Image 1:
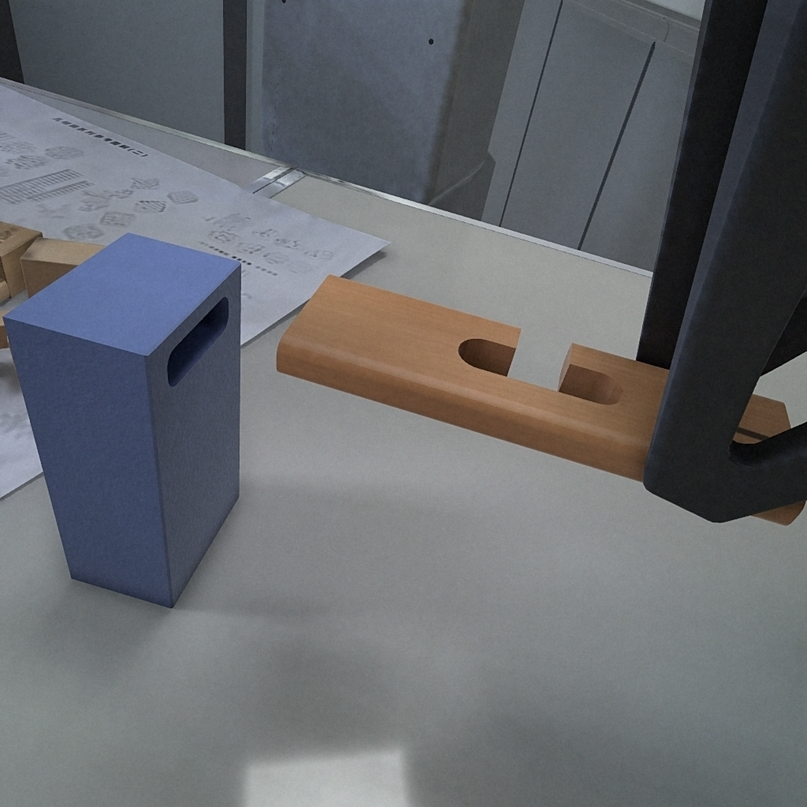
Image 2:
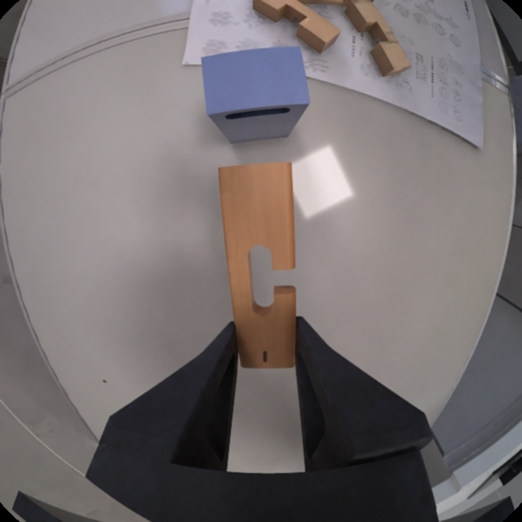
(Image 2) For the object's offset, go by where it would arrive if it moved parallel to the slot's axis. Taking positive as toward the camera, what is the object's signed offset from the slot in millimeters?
+14.4 mm
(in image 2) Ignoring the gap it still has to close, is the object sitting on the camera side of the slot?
Yes
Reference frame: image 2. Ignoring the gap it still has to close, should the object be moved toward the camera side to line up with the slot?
No
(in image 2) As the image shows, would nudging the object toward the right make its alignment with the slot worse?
No
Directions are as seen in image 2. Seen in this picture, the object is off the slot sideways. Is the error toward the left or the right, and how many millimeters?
Toward the left, 3.9 mm
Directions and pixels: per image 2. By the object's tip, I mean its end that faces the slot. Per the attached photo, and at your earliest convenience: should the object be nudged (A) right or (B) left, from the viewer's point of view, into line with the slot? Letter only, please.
A
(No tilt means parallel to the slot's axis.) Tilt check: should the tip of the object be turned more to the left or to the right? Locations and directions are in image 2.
left
